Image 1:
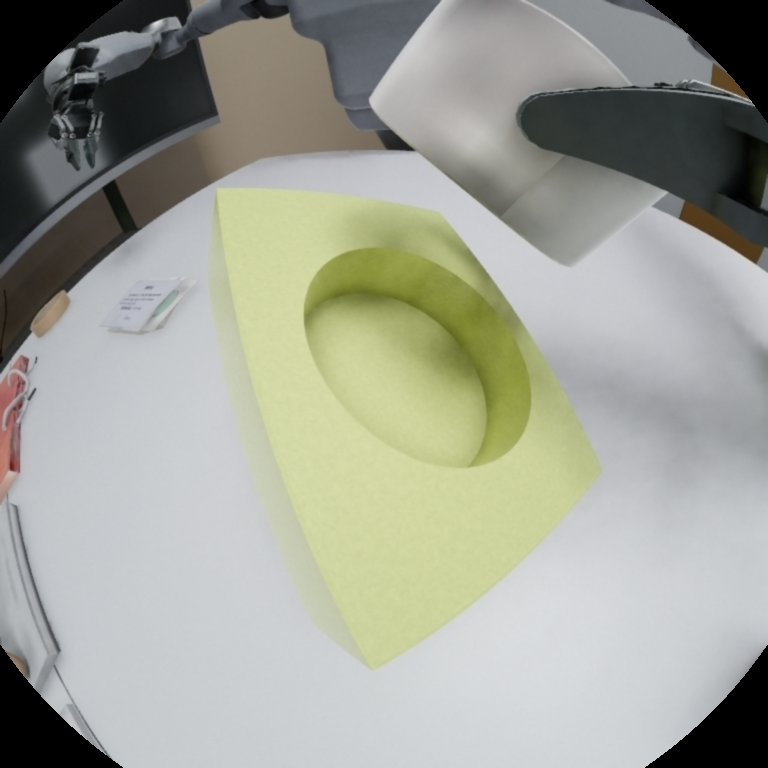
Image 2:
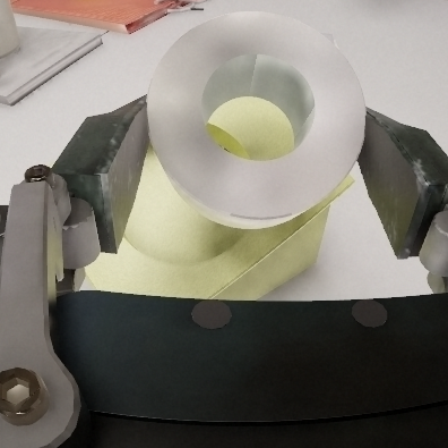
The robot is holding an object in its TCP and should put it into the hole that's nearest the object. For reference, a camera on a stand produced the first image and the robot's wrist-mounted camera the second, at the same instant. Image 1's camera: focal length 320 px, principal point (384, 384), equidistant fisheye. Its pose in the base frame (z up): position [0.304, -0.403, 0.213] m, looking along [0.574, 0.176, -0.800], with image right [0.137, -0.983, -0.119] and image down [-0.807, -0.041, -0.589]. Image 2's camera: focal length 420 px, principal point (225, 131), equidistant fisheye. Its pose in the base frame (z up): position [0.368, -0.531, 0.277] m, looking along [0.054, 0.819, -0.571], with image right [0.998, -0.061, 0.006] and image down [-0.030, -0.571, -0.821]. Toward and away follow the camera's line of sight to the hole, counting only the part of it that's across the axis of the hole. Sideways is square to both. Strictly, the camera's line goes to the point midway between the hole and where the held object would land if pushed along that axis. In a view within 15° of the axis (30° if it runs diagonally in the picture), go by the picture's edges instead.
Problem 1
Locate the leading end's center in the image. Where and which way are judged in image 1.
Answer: (483, 169)
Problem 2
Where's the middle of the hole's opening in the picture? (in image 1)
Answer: (436, 336)
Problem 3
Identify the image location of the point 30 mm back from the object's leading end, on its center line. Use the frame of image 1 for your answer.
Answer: (564, 86)
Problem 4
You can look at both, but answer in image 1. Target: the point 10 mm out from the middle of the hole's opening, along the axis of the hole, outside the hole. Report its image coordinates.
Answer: (459, 310)
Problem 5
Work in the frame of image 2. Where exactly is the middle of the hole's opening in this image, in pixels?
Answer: (181, 188)
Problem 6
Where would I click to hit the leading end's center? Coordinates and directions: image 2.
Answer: (249, 138)
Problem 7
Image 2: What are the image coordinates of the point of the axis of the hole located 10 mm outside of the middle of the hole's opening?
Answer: (180, 181)
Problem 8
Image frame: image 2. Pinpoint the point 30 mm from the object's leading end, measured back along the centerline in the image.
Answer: (257, 108)
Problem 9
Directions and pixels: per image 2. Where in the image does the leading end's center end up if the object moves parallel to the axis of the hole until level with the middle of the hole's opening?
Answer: (242, 169)
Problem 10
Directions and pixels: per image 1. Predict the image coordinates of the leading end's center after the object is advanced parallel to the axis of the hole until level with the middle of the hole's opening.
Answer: (416, 264)
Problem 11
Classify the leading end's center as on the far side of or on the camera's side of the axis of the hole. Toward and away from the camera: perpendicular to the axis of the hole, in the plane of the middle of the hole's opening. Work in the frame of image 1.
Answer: Far side
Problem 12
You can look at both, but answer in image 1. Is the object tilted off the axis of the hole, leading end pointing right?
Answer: No
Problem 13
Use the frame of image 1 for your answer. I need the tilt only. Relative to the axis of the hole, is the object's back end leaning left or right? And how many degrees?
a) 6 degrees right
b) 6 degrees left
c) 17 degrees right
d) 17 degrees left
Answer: a
